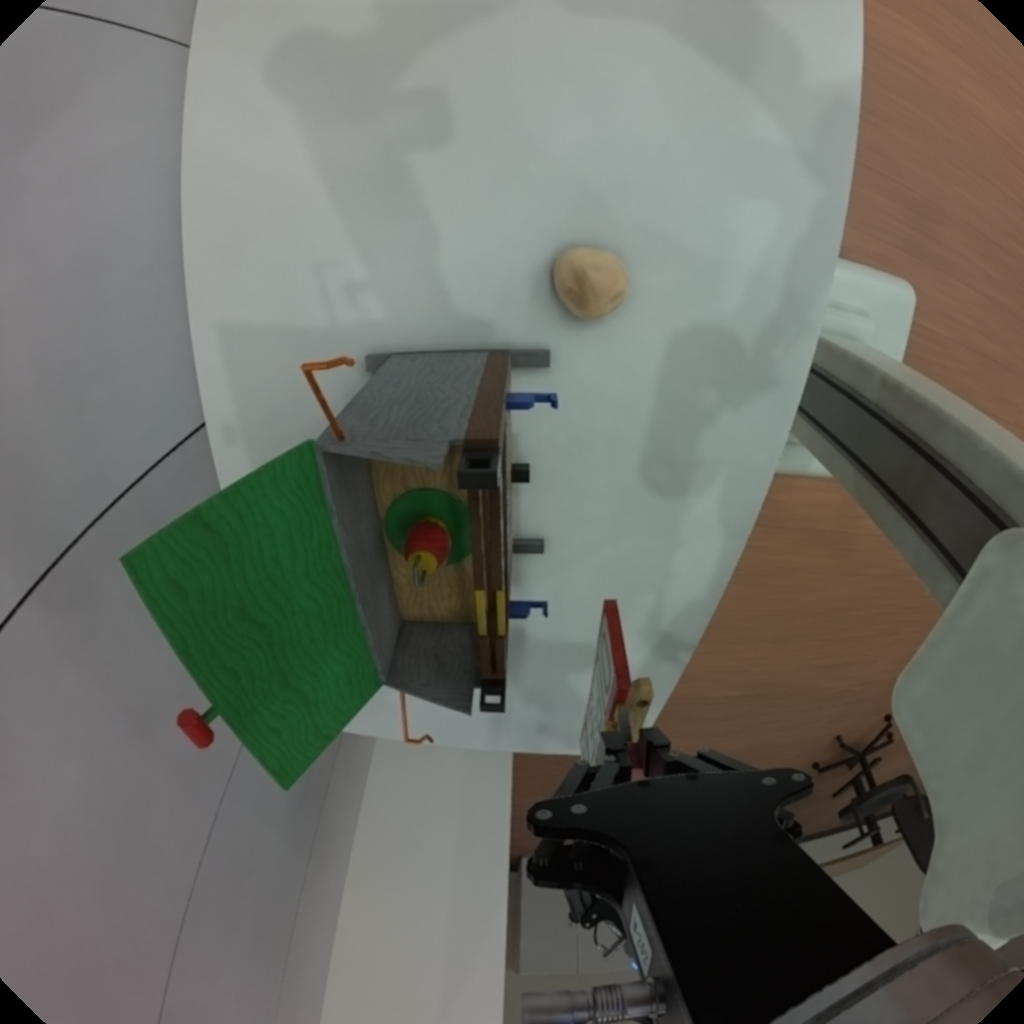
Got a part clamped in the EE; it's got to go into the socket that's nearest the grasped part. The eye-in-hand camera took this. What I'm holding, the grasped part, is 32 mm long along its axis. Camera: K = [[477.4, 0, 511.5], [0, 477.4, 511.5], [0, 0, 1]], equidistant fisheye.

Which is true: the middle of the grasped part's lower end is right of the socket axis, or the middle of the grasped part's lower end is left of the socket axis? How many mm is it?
9.2 mm left
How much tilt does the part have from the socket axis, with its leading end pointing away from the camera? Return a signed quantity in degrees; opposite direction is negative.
-9
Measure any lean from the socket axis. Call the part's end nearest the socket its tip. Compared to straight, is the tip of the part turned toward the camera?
Yes
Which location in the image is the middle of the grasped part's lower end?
[621, 707]
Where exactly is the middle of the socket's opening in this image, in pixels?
[642, 703]
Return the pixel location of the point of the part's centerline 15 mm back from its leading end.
[626, 738]
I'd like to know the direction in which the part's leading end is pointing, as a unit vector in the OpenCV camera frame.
[-0.01, -0.67, 0.74]
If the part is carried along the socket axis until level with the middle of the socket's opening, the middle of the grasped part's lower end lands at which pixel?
[621, 705]
